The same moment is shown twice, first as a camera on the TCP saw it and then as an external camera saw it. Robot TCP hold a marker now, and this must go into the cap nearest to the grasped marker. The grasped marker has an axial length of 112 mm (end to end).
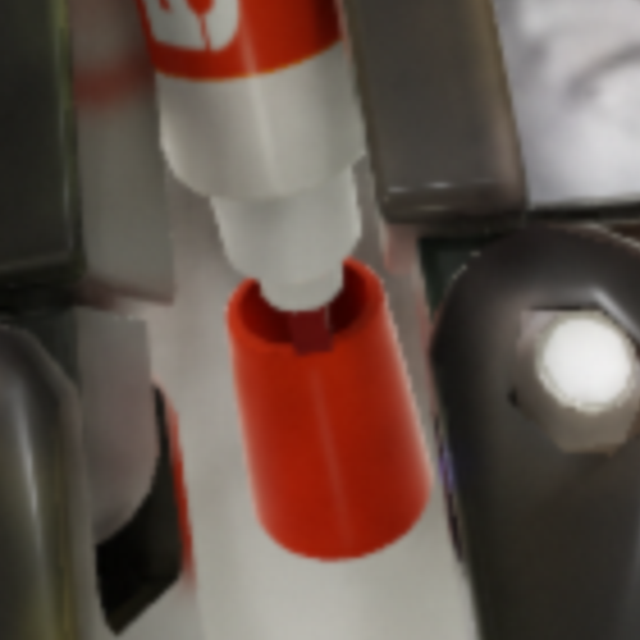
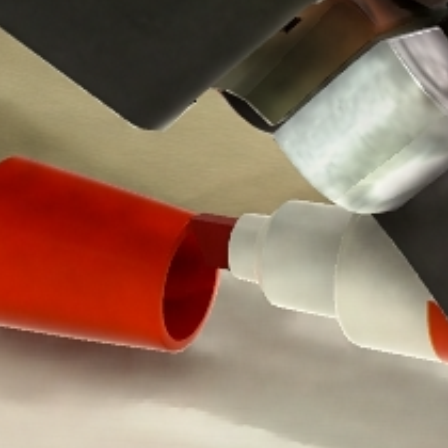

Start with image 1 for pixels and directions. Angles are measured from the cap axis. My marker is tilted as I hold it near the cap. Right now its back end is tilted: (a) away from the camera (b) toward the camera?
b

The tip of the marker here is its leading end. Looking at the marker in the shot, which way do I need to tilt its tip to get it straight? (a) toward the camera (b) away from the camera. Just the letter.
a

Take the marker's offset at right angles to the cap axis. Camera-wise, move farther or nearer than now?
Farther
